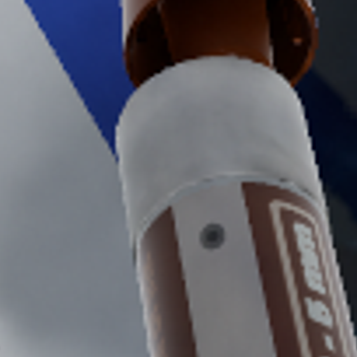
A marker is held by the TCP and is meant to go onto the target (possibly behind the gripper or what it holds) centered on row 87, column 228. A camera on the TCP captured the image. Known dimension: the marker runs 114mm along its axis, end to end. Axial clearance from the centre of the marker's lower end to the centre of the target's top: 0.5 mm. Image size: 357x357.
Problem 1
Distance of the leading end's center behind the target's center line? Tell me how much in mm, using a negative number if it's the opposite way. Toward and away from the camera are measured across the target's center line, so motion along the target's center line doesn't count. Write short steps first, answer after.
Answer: Leading end at (208, 127), target at (228, 87)
Gap along the axis ≈ 0.5 mm
Pushed straight on, it lands at (208, 124)
Its miss has a component of 32.5 px away from the viewer
Scale that way ≈ 7.73 px/mm
Offset = 32.5 / 7.73 = 4.2 mm
So: 4.2
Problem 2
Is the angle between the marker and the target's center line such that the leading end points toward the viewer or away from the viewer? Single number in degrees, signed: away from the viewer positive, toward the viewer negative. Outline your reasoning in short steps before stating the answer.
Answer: Leading end at (208, 127)
20 mm back along its center line: (237, 275)
If it were straight, that would be at (236, 280)
The difference has a component of 3.9 px toward the viewer
At about 7.57 px/mm, that's 3.9 / 7.57 = 0.5 mm
Its tail end leans asin(0.5 / 20) = 1° that way, so its leading end points away from the viewer
So: 1
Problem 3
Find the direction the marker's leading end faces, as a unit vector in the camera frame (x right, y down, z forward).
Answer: [-0.04, -0.72, 0.70]
